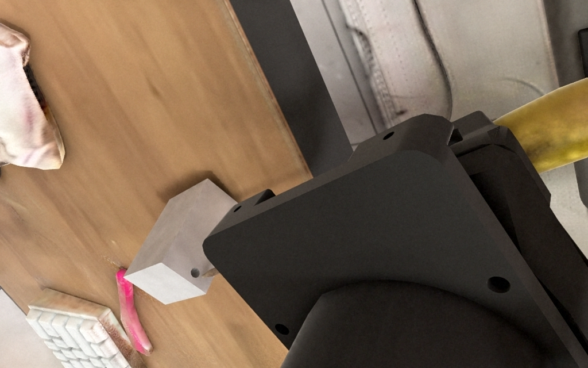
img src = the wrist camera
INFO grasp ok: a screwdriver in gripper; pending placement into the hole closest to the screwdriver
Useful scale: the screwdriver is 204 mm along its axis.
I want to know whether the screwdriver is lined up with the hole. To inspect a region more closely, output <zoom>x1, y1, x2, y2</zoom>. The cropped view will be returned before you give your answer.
<zoom>150, 220, 250, 320</zoom>
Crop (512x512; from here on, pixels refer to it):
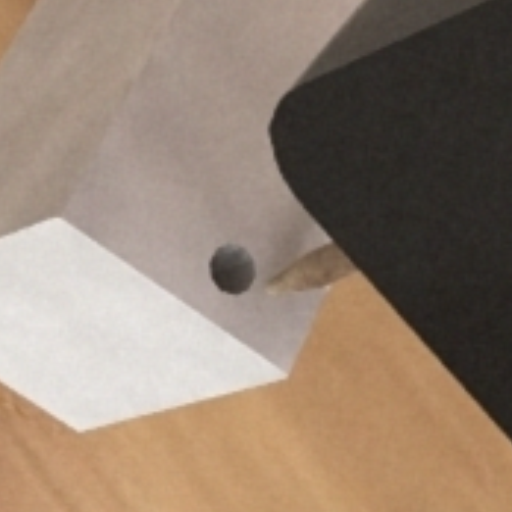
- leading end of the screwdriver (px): [271, 288]
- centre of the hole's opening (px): [232, 269]
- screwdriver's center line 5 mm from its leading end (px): [301, 275]
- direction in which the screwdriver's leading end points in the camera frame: [-0.73, 0.37, 0.57]

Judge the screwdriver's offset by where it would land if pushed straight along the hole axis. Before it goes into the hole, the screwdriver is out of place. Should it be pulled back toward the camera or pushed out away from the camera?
Pulled back

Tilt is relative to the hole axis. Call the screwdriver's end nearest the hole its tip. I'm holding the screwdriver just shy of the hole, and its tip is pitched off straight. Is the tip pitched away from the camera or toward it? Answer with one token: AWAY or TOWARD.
TOWARD

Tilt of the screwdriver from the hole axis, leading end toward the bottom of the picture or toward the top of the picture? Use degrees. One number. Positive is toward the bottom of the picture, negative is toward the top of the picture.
+3.8
